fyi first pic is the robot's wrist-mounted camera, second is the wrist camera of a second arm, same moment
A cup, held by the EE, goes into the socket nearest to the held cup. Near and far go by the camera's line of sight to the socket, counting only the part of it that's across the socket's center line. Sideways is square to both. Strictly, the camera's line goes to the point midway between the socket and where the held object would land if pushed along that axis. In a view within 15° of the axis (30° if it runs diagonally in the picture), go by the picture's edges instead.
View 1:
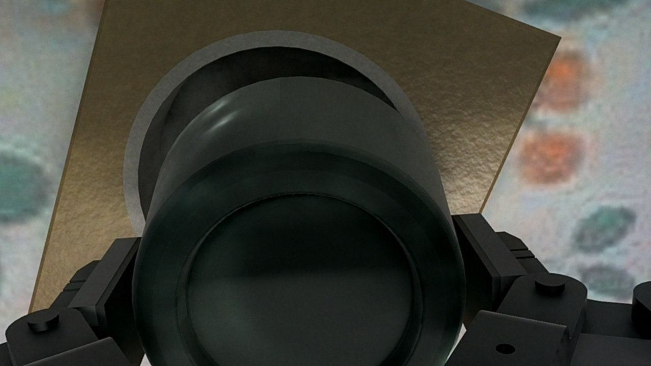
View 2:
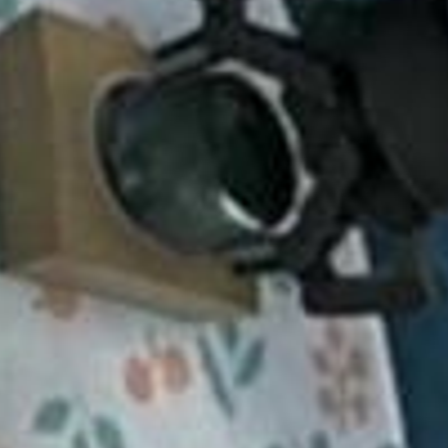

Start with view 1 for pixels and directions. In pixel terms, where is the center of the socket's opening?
(279, 188)

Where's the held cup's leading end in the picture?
(300, 223)

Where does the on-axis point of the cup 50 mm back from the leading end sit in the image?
(300, 311)

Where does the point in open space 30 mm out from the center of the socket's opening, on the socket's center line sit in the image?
(273, 229)

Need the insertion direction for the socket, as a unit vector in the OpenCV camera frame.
[-0.02, -0.31, 0.95]

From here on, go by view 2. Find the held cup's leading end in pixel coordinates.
(173, 170)

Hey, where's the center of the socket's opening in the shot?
(161, 162)

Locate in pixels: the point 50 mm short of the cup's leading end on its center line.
(252, 147)

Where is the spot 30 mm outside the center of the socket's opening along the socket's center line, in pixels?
(204, 146)

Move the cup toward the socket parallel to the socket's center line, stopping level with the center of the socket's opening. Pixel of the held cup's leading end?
(157, 175)

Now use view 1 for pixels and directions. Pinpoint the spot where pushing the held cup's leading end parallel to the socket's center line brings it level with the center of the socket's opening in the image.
(301, 208)

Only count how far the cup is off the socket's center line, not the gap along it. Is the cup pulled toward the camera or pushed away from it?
pushed

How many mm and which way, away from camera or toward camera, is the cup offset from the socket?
5 mm away from the camera.

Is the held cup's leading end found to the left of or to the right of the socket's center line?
Right

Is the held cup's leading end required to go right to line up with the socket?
No

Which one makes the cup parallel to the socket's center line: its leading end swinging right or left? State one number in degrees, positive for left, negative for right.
-1

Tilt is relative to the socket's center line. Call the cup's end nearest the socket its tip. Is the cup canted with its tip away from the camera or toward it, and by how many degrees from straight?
Tip away from the camera, 2°

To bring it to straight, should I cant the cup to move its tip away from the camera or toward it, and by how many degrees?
Tip toward the camera, 2°

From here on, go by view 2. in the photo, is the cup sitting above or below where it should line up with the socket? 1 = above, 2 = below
2

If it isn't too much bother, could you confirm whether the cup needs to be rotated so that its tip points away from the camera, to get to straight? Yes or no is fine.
Yes

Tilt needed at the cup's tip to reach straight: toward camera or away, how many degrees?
Away, 2°
